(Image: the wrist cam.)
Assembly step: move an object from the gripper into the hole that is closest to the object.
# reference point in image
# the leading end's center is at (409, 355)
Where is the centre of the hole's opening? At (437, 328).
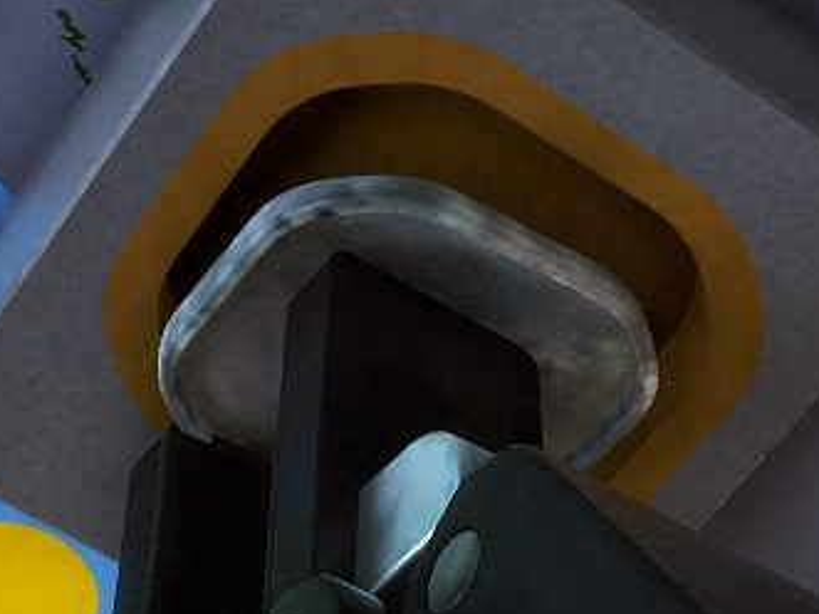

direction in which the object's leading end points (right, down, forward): [-0.08, -0.68, 0.73]
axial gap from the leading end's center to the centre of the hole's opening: 4.5 mm
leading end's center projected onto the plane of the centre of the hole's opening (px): (407, 329)

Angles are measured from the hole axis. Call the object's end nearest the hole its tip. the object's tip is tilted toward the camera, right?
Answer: yes

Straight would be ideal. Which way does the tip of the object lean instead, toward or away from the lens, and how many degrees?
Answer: Toward the lens, 13°

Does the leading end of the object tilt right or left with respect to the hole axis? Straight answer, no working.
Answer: left
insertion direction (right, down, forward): [-0.05, -0.51, 0.86]

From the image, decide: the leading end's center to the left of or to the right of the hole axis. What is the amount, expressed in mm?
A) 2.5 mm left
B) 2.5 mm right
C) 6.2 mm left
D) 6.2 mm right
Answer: A

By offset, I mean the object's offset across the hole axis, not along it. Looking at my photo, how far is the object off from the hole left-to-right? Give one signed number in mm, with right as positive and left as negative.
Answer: -2.5 mm
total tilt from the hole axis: 13°
